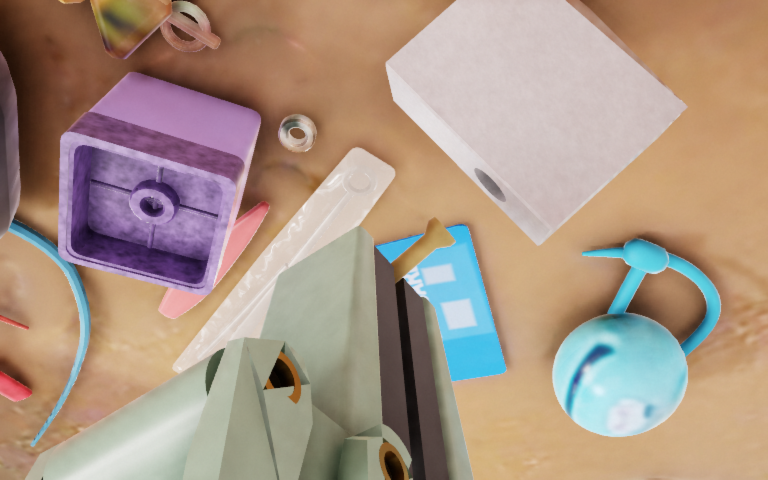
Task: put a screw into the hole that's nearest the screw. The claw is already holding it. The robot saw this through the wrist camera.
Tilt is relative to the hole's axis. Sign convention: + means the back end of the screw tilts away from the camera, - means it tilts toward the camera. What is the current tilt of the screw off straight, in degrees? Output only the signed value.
+3

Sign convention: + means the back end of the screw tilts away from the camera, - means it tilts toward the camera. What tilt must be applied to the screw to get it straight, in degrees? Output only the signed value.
-3

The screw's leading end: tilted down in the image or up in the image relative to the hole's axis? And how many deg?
down, 1 degree

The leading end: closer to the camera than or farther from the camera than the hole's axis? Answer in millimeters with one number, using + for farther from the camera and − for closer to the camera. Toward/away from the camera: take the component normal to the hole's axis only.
-4

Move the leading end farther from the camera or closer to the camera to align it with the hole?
farther

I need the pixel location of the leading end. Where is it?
(444, 229)

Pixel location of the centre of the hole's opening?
(489, 185)

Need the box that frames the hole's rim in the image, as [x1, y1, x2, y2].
[474, 168, 505, 202]

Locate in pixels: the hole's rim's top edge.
(474, 168)

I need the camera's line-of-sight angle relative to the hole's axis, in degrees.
76 degrees

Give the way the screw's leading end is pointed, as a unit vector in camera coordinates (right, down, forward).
[0.76, -0.65, -0.02]

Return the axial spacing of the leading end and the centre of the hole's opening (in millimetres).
14 mm

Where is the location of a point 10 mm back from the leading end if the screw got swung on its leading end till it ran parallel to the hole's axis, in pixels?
(409, 260)

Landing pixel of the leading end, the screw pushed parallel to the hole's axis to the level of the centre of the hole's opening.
(494, 184)
